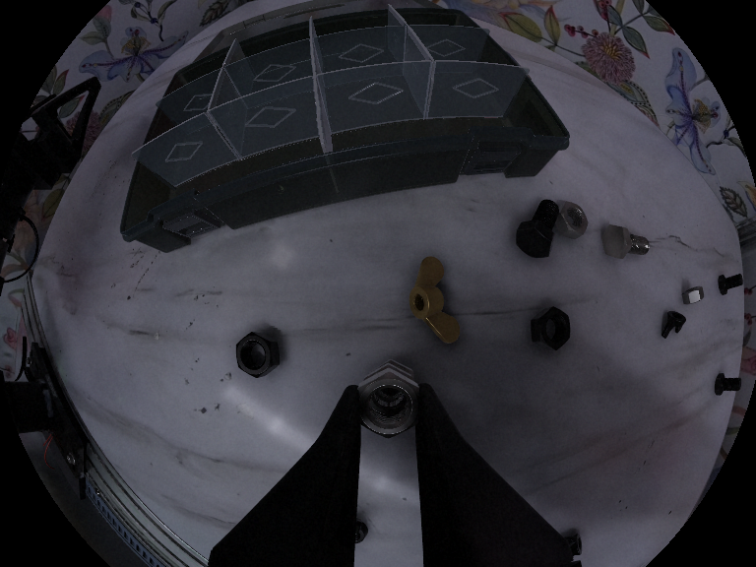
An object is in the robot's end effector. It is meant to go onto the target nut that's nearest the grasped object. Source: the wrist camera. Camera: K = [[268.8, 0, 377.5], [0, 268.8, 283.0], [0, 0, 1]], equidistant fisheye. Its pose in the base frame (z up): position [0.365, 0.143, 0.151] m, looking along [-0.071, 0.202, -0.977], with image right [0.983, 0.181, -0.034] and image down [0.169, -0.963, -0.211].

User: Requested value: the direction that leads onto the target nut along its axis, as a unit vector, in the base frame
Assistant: [0.00, 0.00, -1.00]
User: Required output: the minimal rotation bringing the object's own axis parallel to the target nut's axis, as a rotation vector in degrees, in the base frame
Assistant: [-3, -1, 0]
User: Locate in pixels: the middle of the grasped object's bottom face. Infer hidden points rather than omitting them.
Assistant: (388, 398)
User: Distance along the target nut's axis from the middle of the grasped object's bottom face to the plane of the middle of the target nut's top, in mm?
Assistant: Hard to tell when looking along the axis: roughly 9 to 23 mm. A side view would help.
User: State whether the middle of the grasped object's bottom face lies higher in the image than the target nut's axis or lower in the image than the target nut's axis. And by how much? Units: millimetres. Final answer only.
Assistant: 0 mm
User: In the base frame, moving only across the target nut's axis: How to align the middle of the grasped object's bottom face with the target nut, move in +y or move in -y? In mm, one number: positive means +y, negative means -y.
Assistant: 0
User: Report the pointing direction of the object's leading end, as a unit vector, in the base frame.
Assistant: [-0.02, 0.05, -1.00]
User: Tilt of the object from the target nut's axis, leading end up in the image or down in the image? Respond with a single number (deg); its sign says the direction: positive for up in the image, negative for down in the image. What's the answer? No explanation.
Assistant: 3
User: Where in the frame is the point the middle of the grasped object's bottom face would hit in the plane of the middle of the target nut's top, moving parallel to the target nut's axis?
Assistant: (388, 391)
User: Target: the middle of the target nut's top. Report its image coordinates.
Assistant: (388, 392)
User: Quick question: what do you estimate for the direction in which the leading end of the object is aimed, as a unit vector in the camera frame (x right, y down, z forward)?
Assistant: [0.02, 0.16, 0.99]
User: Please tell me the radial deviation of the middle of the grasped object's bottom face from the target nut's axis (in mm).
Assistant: 0 mm
